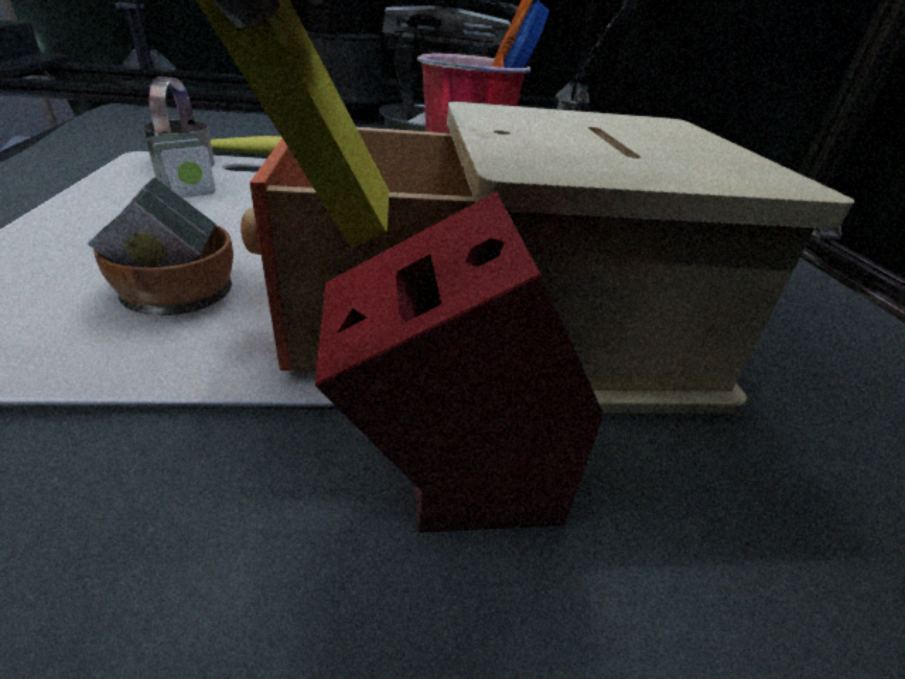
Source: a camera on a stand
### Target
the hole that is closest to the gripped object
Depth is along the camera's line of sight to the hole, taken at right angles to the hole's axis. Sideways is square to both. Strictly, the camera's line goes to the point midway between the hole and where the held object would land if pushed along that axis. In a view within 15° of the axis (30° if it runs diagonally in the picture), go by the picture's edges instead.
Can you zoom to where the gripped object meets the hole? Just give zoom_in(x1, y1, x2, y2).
zoom_in(150, 10, 620, 480)
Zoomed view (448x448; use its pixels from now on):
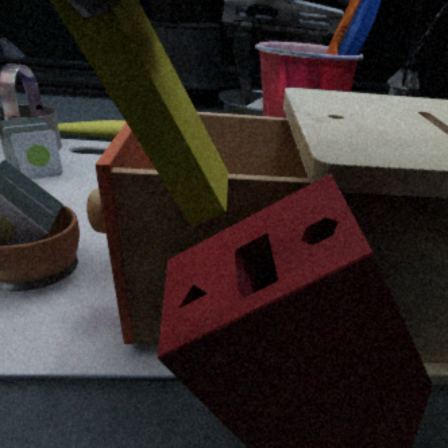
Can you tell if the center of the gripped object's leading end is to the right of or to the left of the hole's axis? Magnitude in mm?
Right, 0.2 mm
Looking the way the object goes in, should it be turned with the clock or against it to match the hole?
Against it
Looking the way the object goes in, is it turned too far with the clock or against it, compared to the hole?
With it
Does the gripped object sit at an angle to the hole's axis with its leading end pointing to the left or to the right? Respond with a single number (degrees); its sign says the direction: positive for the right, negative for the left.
-4
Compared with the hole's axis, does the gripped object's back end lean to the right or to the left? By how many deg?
Right, 4 degrees
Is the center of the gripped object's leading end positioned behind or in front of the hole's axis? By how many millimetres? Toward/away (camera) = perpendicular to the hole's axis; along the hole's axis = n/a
In front, 0.3 mm
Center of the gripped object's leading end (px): [212, 199]
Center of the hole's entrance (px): [254, 264]
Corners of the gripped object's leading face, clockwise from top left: [199, 186], [229, 173], [226, 214], [192, 228]
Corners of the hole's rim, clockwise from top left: [234, 250], [267, 232], [278, 280], [239, 300]
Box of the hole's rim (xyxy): [234, 232, 278, 300]
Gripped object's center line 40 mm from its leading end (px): [124, 45]
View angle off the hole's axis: 60 degrees
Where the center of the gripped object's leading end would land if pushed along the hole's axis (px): [255, 264]
